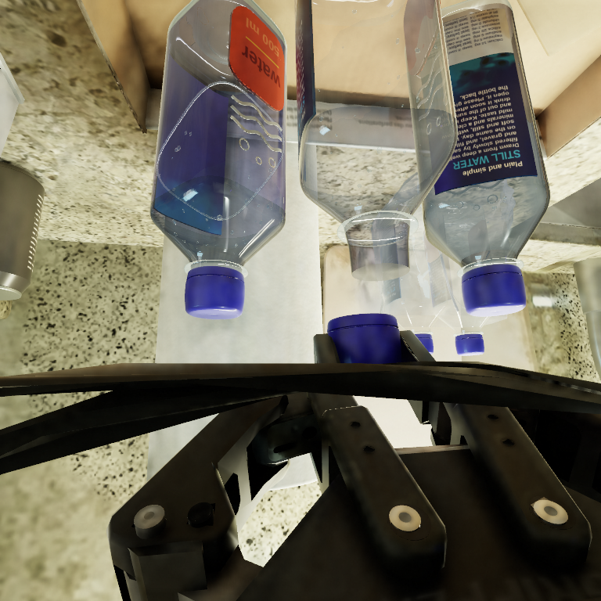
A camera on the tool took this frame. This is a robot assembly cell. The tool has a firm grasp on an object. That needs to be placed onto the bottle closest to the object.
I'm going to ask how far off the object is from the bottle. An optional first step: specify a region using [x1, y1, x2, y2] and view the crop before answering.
[280, 220, 440, 380]
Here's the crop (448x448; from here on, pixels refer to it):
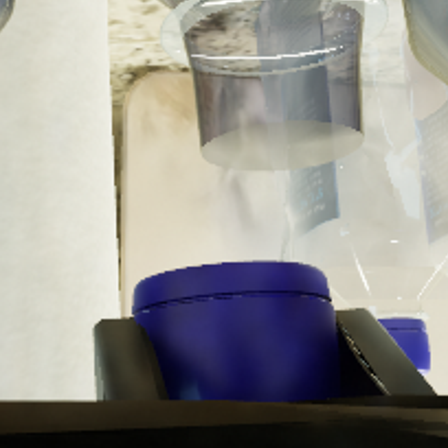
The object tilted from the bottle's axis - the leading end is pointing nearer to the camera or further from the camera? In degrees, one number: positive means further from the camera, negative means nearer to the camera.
-0.8
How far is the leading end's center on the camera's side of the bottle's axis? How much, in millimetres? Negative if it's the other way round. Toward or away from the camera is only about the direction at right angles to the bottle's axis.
-12.1
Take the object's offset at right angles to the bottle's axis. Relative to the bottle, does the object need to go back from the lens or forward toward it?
Forward toward the lens, 12.1 mm.
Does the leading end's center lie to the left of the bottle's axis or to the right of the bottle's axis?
left
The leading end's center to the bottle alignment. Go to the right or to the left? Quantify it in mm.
right, 9.1 mm
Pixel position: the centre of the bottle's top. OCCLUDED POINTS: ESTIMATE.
(281, 148)
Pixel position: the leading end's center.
(228, 280)
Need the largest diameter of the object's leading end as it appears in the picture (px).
194 px
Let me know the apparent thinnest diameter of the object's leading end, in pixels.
35 px
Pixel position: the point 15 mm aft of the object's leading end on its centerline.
(236, 378)
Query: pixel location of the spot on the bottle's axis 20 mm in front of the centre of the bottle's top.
(291, 283)
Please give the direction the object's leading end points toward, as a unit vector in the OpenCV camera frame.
[-0.05, -0.97, 0.24]
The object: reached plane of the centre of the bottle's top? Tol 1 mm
no
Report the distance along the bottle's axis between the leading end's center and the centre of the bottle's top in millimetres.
16.5 mm
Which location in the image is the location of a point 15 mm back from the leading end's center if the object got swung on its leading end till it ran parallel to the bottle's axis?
(234, 378)
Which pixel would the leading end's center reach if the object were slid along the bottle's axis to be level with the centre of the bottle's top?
(221, 176)
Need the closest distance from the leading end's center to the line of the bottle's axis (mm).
15.1 mm
